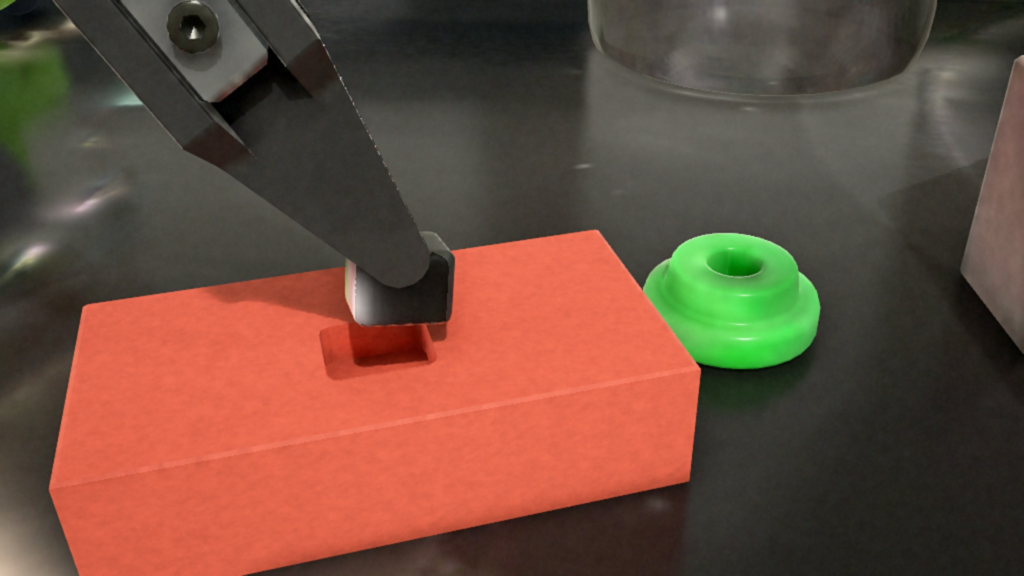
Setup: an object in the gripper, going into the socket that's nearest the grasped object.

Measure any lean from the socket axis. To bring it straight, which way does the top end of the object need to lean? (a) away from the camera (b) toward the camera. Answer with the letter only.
b
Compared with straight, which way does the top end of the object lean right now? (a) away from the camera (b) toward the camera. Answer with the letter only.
a
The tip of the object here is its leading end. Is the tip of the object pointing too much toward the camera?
Yes
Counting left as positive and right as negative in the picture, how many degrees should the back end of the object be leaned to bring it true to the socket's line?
7.2°
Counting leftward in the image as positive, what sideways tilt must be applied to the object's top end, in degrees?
7.2°
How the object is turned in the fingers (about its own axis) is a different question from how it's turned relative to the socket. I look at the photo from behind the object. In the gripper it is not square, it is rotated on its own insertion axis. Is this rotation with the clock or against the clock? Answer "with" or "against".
against
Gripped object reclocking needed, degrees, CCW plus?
-4.7°
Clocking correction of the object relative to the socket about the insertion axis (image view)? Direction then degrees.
CW 1.9 deg
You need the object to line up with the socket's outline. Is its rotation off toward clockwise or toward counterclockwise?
It's off toward counterclockwise.
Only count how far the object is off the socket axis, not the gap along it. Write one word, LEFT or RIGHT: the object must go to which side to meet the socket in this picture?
LEFT
